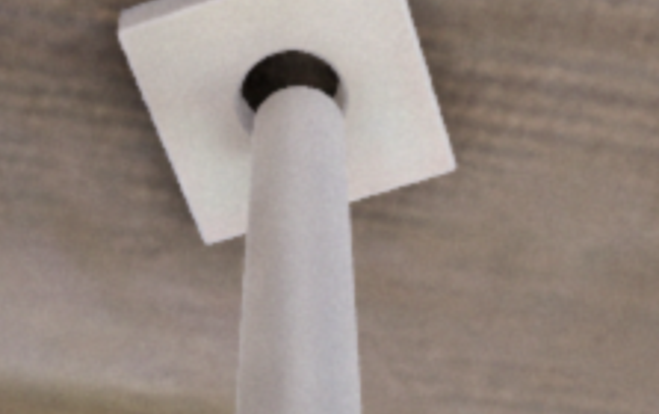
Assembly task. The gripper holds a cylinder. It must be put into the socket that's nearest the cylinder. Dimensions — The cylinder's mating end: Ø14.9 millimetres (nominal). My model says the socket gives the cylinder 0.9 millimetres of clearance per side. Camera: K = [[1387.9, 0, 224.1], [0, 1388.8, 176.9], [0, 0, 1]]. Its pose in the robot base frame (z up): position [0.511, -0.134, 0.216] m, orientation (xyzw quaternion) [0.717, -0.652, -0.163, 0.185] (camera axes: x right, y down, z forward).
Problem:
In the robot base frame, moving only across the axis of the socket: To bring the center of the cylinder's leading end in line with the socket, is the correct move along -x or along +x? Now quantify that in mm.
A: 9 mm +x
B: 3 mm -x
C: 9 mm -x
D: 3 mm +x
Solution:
D
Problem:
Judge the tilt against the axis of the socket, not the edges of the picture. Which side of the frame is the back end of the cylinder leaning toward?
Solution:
Left
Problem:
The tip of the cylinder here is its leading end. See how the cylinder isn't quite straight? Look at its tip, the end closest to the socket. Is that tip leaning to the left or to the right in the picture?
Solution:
Right
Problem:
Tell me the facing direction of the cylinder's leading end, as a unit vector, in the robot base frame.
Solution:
[0.02, -0.04, -1.00]
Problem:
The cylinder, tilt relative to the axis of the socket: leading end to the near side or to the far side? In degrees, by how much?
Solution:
0 degrees
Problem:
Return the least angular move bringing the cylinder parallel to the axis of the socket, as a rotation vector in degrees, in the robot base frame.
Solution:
[2, 1, 0]
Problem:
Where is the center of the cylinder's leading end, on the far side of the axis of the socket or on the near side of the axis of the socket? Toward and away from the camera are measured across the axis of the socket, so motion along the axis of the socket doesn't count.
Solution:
Far side
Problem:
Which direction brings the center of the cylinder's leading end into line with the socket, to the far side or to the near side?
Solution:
Near side
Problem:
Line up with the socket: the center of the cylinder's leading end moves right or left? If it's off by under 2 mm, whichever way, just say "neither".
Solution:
neither
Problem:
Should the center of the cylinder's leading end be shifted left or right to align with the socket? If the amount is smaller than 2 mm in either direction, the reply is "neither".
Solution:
neither
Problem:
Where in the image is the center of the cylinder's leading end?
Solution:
(298, 126)
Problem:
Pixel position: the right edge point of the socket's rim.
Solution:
(344, 93)
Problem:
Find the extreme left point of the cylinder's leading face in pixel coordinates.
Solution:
(253, 131)
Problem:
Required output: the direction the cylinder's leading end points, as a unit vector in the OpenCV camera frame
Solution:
[0.03, -0.49, 0.87]
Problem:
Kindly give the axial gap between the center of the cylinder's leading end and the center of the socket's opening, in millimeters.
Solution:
3 mm
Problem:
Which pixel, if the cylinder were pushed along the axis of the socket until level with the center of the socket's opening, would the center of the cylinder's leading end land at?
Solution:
(297, 117)
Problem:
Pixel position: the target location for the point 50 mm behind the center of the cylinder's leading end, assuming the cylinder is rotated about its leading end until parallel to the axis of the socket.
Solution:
(319, 296)
